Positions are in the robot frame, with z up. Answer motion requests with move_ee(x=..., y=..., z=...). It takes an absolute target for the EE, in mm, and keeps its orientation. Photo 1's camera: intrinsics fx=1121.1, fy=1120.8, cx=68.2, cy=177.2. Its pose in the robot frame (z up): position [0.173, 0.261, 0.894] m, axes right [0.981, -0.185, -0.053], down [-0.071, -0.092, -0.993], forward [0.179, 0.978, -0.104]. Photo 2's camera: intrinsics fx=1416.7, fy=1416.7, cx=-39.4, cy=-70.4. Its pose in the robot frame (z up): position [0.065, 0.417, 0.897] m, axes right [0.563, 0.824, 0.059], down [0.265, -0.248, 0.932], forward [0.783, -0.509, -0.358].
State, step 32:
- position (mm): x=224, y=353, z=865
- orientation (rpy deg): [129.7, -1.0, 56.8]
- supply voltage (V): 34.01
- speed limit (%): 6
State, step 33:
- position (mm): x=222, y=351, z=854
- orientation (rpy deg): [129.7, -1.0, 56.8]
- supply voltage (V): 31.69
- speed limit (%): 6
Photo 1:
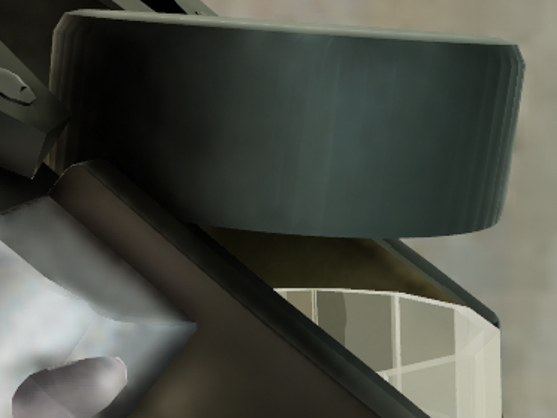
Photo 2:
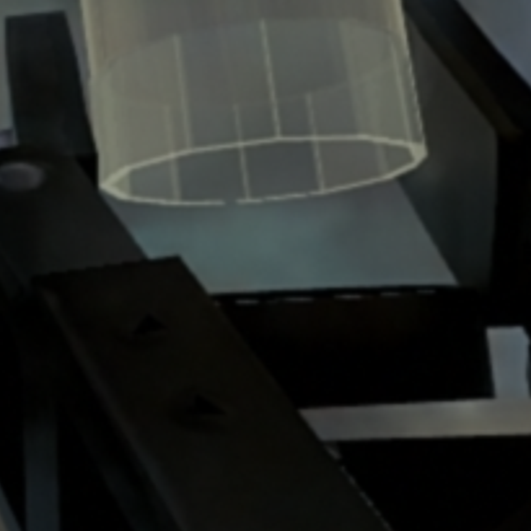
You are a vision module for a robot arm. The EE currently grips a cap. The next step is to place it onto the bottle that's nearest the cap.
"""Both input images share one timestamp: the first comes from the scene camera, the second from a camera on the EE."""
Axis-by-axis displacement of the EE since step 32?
x=-2, y=-2, z=-11
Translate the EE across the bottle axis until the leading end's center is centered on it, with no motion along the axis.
move_ee(x=224, y=351, z=854)
